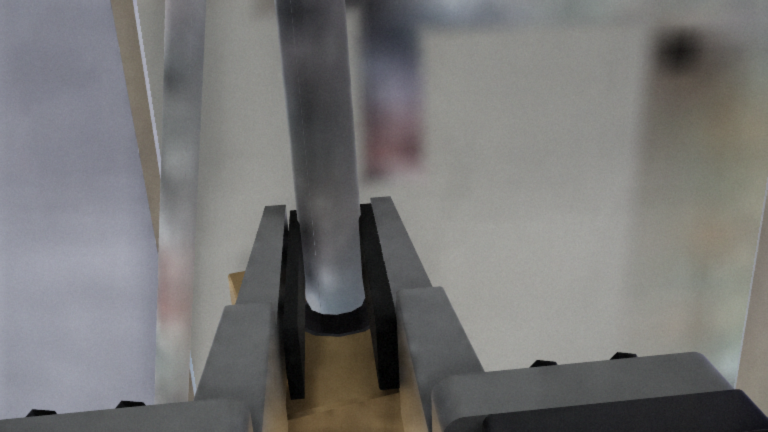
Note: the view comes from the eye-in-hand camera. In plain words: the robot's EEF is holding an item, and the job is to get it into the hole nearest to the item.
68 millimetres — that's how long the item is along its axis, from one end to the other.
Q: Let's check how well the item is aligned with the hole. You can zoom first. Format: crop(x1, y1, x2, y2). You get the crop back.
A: crop(220, 70, 500, 350)
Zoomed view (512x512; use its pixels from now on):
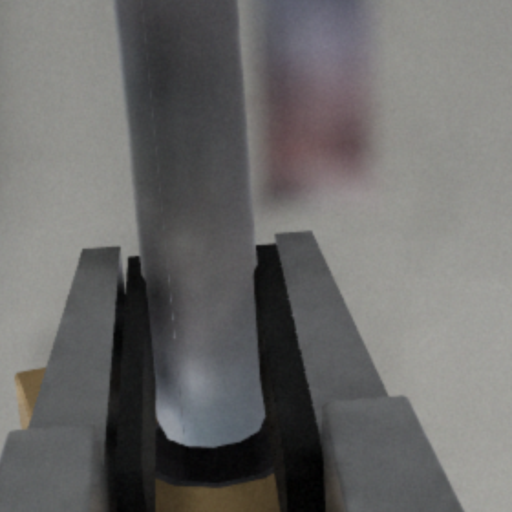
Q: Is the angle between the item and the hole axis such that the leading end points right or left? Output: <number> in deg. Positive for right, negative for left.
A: 0
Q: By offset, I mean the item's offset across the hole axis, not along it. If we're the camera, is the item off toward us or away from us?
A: away from us
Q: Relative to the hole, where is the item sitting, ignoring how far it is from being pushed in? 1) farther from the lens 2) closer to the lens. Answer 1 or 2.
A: 1
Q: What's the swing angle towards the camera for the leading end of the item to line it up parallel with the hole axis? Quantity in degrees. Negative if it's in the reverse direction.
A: 0
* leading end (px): (213, 426)
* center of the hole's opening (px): (218, 444)
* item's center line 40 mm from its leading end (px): (180, 61)
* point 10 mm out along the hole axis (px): (211, 358)
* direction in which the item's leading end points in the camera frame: [0.06, 0.94, 0.34]
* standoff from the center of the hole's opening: 0.2 mm
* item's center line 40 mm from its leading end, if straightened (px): (183, 61)
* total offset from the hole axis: 3.7 mm
